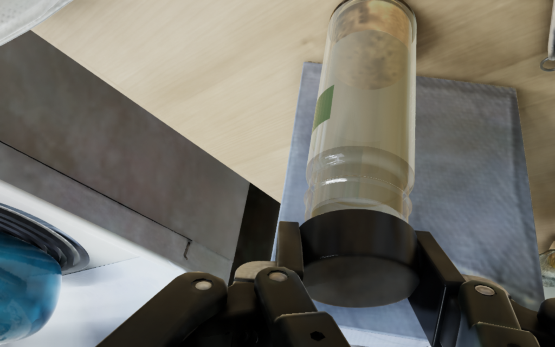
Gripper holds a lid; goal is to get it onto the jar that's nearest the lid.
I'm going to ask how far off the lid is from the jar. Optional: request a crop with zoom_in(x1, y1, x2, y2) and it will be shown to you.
zoom_in(260, 150, 450, 340)
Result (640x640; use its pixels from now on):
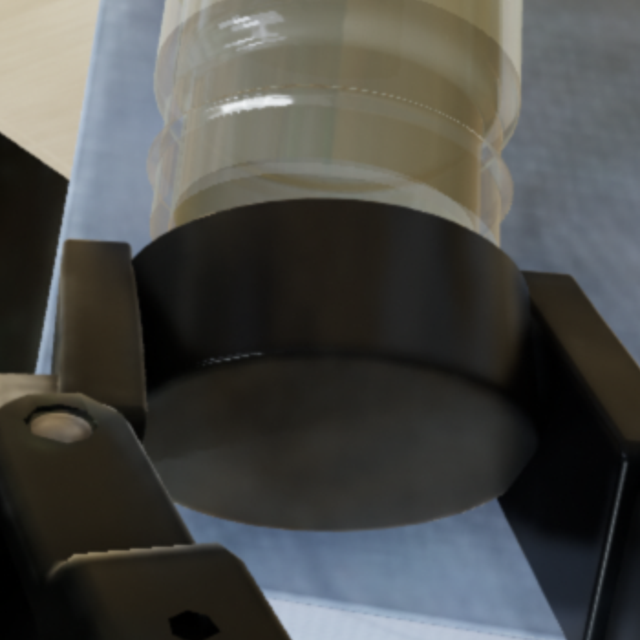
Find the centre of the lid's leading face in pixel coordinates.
(318, 307)
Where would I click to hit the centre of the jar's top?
(320, 248)
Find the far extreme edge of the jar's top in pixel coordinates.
(314, 319)
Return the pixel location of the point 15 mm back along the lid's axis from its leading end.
(322, 444)
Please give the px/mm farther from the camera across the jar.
4.2
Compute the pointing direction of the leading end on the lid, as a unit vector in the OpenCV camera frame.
[0.07, -0.79, 0.60]
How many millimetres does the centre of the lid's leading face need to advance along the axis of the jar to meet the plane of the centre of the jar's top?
7.6 mm
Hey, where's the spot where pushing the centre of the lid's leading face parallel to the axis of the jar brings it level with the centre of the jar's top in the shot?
(323, 240)
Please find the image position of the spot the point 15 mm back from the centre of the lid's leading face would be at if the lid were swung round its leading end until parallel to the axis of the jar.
(307, 449)
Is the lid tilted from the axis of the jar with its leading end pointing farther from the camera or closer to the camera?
farther
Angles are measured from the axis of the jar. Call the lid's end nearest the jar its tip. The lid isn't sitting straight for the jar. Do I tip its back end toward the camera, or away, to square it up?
Away
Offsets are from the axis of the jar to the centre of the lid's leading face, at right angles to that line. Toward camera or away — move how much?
2.0 mm away from the camera.
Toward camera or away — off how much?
2.0 mm toward the camera.
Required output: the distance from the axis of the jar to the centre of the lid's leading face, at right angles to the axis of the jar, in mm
2.0 mm
